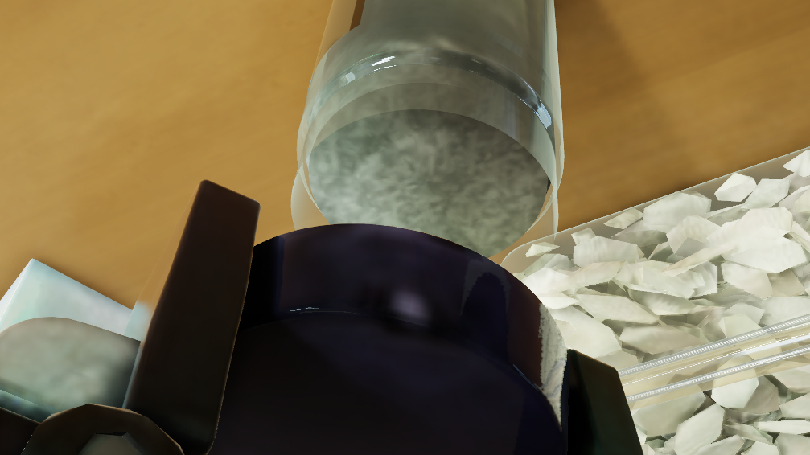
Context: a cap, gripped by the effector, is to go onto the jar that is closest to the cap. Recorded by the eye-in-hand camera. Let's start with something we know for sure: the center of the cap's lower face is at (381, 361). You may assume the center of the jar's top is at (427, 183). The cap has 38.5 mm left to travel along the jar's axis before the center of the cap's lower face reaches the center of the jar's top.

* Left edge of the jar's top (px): (307, 169)
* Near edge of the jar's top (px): (439, 82)
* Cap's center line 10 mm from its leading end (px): (367, 428)
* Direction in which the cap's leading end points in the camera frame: [0.13, -0.66, 0.74]
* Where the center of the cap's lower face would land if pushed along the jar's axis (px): (406, 163)
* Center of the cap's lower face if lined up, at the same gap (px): (407, 382)
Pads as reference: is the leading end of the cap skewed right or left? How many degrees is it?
2.8° right
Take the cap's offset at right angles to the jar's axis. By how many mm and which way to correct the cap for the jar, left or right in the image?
3.4 mm right
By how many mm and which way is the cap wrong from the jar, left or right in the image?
3.4 mm left
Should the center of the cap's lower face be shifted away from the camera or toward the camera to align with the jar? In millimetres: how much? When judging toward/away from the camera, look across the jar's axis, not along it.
3.5 mm away
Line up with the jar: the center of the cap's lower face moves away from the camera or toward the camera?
Away
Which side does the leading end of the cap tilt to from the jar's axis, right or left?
Right
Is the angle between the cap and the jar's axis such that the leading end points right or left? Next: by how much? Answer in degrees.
3.1° right
